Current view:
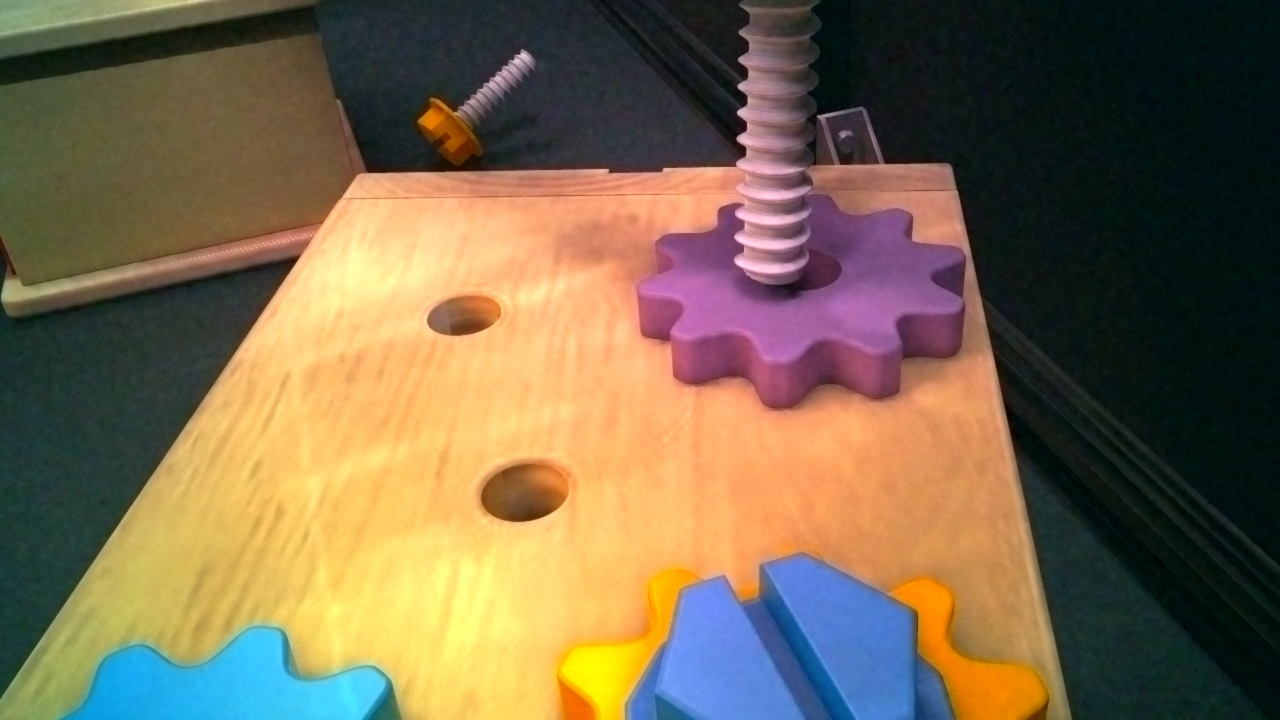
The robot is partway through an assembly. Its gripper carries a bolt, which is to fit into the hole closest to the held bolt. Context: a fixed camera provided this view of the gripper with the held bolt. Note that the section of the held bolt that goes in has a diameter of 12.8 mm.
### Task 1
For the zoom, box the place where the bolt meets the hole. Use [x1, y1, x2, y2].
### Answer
[580, 0, 1030, 450]
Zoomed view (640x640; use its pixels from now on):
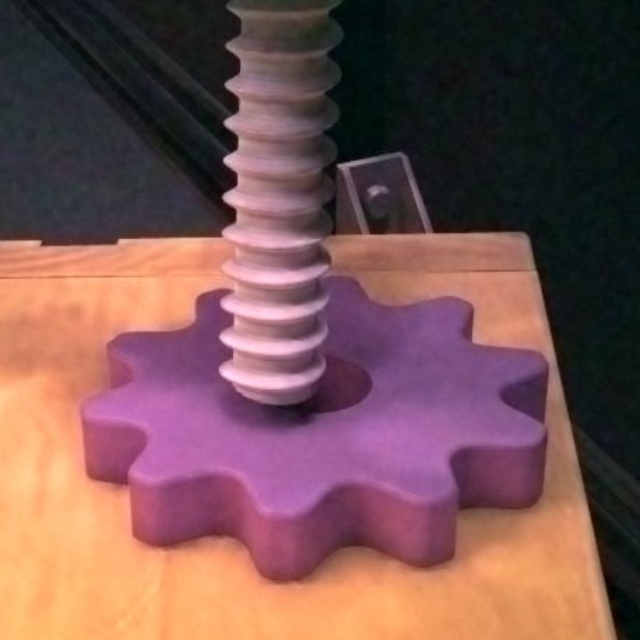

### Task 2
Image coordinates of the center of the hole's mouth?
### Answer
(313, 382)

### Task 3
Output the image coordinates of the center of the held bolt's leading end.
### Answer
(267, 386)

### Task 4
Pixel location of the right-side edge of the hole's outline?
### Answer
(372, 381)

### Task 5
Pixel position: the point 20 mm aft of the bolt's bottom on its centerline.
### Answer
(273, 215)

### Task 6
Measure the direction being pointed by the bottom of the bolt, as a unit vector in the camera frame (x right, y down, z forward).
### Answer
[0.02, 0.88, 0.48]

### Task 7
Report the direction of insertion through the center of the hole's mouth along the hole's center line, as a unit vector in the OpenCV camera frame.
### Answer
[0.07, 0.82, 0.57]

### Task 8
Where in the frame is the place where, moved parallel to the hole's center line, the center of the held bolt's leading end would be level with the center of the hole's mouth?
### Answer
(268, 408)

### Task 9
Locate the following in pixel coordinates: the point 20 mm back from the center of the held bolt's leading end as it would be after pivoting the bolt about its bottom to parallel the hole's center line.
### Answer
(265, 223)

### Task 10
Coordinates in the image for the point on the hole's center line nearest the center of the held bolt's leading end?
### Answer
(313, 360)

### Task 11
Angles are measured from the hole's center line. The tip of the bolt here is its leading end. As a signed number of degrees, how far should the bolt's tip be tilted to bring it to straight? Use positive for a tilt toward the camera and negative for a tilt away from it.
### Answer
-6°

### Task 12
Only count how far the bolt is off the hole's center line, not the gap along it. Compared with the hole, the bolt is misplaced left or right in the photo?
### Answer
Left

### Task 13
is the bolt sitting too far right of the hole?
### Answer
no

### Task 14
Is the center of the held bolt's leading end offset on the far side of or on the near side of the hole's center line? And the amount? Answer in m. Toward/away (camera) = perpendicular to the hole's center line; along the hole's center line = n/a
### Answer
0.0056 m to the near side

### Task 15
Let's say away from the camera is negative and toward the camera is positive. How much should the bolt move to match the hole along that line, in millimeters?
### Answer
-5.6 mm

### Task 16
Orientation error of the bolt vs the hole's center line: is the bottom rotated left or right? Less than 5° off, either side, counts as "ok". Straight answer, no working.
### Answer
ok

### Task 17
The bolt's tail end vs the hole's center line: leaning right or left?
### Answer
Right
